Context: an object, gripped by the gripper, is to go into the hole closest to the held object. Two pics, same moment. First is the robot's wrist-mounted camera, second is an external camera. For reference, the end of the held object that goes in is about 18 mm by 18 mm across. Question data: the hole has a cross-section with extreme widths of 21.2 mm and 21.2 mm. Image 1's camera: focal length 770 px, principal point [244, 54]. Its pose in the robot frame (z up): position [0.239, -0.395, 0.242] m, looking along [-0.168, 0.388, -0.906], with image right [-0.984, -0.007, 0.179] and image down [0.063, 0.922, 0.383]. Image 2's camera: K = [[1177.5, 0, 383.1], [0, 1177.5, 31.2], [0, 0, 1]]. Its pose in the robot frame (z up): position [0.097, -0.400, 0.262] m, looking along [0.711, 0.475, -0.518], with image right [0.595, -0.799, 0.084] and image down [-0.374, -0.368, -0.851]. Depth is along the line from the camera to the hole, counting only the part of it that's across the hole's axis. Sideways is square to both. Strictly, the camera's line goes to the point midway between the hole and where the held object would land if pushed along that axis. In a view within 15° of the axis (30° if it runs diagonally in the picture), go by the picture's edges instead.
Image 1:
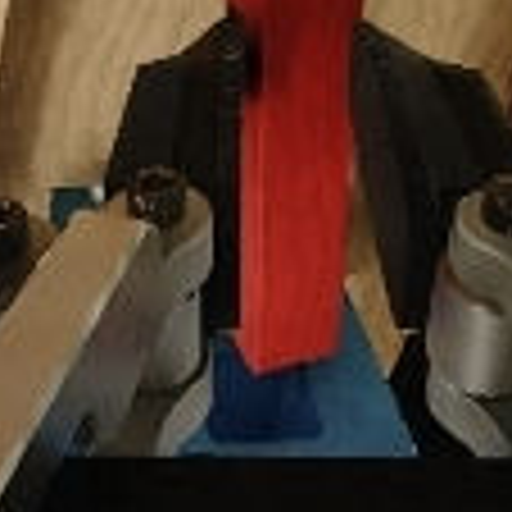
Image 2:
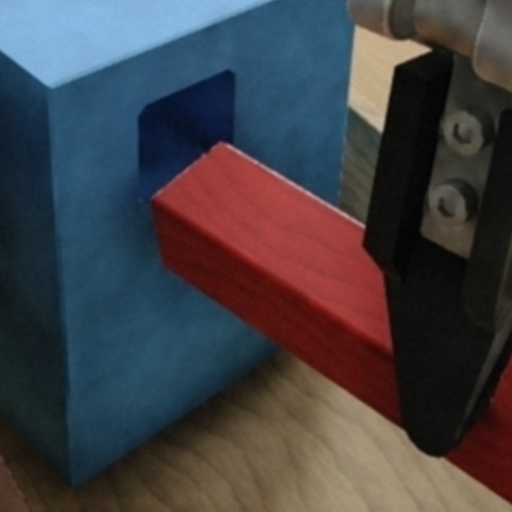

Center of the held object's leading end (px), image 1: [279, 335]
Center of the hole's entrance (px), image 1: [257, 394]
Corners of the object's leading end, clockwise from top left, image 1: [220, 316], [302, 296], [342, 356], [252, 381]
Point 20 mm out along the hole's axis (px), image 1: [272, 307]
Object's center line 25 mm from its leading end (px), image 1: [283, 225]
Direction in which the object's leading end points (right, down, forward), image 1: [-0.01, 0.93, 0.37]
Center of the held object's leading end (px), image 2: [189, 200]
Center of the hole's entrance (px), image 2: [187, 136]
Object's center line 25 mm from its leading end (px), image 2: [298, 271]
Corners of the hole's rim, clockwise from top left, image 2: [137, 108], [236, 65], [232, 161], [139, 209]
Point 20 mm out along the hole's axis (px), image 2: [264, 192]
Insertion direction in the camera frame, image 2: [-0.72, -0.41, 0.56]
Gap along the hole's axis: 6.6 mm
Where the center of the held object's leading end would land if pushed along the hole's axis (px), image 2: [165, 182]
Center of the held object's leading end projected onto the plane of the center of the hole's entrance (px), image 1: [274, 362]
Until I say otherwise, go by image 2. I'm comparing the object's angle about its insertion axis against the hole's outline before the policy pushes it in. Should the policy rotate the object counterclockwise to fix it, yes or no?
No.
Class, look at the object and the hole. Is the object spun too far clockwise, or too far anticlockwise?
anticlockwise
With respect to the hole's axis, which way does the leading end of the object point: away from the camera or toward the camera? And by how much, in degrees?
Toward, 4.6 deg
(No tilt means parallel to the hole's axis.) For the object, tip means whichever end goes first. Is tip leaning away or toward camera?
toward
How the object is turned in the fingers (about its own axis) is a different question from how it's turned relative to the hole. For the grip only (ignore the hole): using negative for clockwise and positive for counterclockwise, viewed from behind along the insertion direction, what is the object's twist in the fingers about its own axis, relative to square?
20.6°
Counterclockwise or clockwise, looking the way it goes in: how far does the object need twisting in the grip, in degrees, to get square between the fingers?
clockwise, 20.6 degrees
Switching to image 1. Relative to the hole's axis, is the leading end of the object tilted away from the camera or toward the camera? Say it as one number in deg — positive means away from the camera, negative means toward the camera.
1.0
